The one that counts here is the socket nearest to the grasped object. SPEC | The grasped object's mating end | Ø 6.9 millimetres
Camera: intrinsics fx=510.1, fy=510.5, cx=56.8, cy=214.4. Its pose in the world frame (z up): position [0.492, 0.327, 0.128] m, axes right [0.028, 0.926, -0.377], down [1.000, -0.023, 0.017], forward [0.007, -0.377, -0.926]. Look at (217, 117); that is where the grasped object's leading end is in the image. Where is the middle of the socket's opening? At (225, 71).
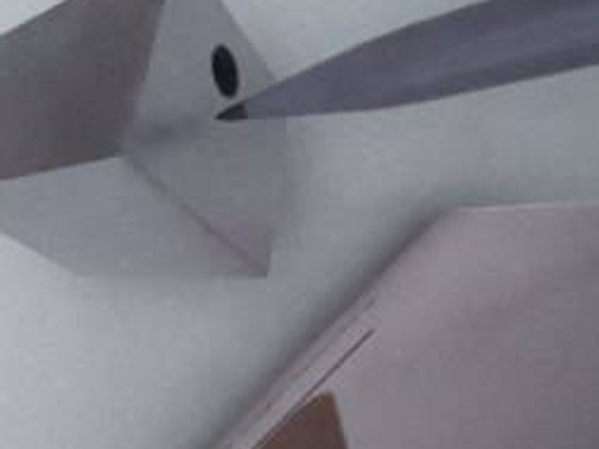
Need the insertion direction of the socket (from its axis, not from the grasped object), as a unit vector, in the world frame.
[0.07, -0.91, -0.40]
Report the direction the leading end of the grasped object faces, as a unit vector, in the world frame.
[0.07, -0.87, -0.48]
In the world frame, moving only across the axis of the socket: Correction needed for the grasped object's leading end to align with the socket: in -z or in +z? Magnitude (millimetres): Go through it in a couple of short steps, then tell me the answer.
Move down in the image ≈ -5.9 mm, along [0.96, 0.16, -0.21]
Move away from the camera ≈ 7.8 mm, along [-0.26, 0.37, -0.89]
z: -5.9 × -0.21 + 7.8 × -0.89 = -5.7 mm
Final answer: -z, 5.7 mm
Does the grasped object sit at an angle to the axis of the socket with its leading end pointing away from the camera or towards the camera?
Away
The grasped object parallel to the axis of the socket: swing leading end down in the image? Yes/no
No
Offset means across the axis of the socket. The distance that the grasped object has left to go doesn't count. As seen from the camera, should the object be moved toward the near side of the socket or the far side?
far
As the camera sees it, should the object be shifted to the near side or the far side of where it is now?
the far side
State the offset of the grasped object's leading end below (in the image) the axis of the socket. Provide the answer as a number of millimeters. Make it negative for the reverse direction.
5.9
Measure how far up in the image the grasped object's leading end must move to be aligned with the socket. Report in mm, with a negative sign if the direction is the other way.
5.9
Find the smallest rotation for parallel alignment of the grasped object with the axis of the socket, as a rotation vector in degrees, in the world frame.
[-5, 0, 0]
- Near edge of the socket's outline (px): (213, 74)
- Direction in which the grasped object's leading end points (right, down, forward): [-0.62, 0.08, 0.78]
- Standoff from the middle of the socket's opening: 1.2 mm
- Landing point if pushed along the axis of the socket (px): (209, 119)
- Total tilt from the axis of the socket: 5°
